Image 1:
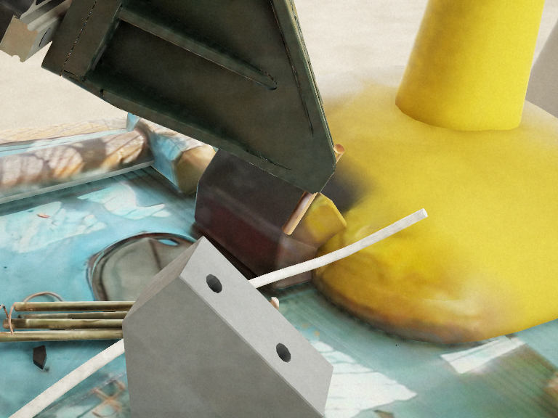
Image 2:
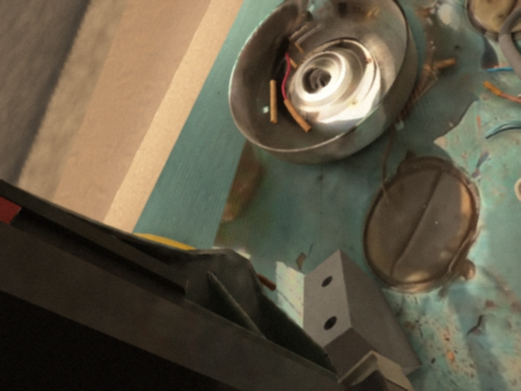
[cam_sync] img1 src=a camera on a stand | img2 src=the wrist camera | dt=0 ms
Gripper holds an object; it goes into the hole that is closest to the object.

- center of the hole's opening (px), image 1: (214, 283)
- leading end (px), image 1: (286, 231)
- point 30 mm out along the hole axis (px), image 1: (280, 231)
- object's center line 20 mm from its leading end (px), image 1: (317, 181)
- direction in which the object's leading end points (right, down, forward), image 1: [-0.48, 0.77, 0.41]
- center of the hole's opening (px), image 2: (330, 323)
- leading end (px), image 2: (274, 287)
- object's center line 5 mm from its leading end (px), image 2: (265, 283)
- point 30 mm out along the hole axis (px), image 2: (281, 279)
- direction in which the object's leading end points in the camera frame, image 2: [0.75, 0.51, 0.42]
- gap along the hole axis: 28.3 mm
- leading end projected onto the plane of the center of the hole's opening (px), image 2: (318, 327)
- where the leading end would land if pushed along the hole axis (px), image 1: (225, 279)
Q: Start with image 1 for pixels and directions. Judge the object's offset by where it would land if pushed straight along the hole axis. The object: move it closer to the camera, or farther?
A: Closer
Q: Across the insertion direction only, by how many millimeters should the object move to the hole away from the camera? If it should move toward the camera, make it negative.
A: -7.3 mm
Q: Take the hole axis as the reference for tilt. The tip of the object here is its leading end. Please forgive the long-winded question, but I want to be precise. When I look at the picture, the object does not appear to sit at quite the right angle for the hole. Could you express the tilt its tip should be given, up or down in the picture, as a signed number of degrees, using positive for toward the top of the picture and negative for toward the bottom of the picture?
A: +17°
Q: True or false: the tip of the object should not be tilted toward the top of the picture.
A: False
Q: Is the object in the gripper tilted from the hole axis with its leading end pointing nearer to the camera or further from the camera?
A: further
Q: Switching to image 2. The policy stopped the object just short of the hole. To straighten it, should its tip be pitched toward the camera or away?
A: Its tip should be pitched toward the camera.
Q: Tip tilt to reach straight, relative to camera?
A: 14° toward the camera.
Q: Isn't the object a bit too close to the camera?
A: No
